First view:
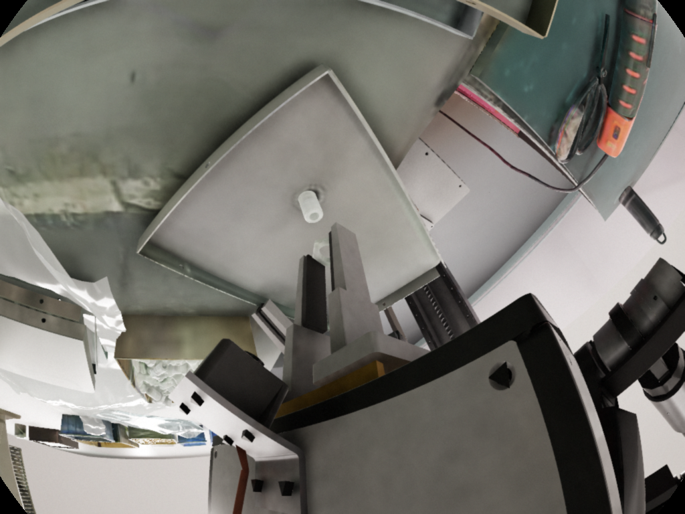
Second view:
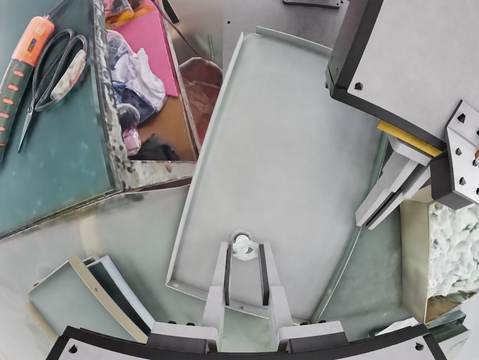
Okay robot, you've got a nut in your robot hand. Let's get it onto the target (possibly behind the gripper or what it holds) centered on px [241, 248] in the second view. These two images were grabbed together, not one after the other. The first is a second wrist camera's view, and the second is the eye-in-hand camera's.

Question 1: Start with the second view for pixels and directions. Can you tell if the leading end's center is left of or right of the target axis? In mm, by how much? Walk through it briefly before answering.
Leading end at (245, 248), target at (241, 248)
Gap along the axis ≈ 19.7 mm
Pushed straight on, it lands at (246, 239)
Its miss has a component of 4.0 px right
Scale that way ≈ 1.29 px/mm
Offset = 4.0 / 1.29 = 3.1 mm
So: 3.1 mm right
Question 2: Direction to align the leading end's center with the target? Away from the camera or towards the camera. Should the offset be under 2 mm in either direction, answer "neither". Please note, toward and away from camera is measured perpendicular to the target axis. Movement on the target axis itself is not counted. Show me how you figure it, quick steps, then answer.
The second view: leading end at (245, 248), target at (241, 248)
The first view: leading end at (329, 249), target at (314, 216)
Let g be the gap along the axis, d the offset away from the second view's camera, and s the offset to the right in the second view
s ≈ 3.1 mm
In the second view it looks -0.4 mm out along the axis: 0.36 g + 0.93 d - 0.02 s = -0.4
In the first view it looks 19.9 mm out along the axis: 0.7 g - 0.61 d + 0.36 s = 19.9
Solving: g = 19.8 mm, d = -8.0 mm
So: Away
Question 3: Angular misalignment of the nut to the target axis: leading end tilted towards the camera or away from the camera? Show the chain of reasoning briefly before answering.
If it were straight, the nut would be seen about 21° from end-on
It's seen about 46° from end-on
Its back end leans 46 - 21 = 25° away from the camera, so its leading end points towards the camera
So: Towards
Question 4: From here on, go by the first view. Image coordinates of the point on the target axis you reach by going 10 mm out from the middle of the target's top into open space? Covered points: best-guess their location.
(318, 228)
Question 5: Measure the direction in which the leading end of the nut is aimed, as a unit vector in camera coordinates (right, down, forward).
[0.07, -0.63, 0.78]
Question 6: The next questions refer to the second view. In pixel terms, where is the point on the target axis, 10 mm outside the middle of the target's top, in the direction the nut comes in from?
(240, 252)
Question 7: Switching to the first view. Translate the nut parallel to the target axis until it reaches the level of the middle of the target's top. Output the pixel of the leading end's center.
(319, 225)
